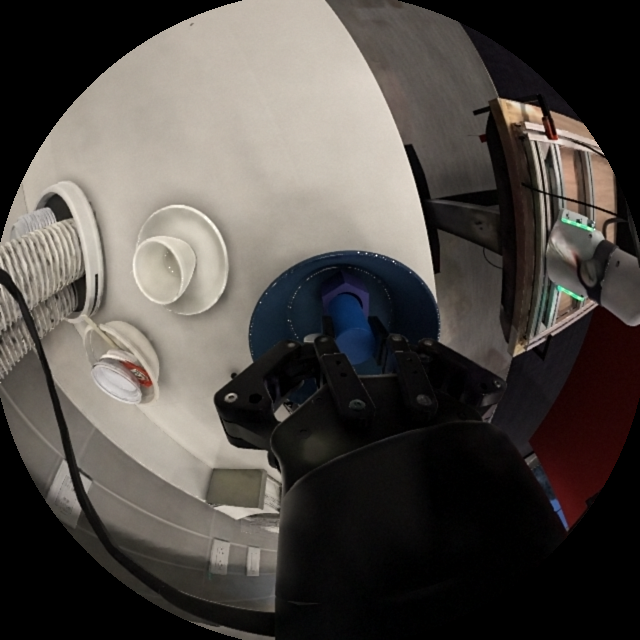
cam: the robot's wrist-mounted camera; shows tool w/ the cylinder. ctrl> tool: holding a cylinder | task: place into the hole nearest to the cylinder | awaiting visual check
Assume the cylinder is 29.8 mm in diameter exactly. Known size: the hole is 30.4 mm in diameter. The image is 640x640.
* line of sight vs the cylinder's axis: 26°
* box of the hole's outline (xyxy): [329, 292, 362, 322]
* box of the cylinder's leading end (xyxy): [327, 293, 360, 324]
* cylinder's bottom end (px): (343, 309)

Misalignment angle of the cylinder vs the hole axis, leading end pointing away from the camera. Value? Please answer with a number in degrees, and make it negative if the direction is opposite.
2
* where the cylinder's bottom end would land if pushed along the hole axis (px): (343, 308)
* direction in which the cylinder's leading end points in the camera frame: [-0.03, -0.47, 0.88]
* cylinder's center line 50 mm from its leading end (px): (352, 339)
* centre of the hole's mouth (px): (346, 307)
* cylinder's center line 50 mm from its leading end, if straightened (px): (351, 342)
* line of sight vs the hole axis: 28°

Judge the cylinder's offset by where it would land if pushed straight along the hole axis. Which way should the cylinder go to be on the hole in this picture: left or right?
right

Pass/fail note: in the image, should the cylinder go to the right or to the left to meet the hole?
To the right
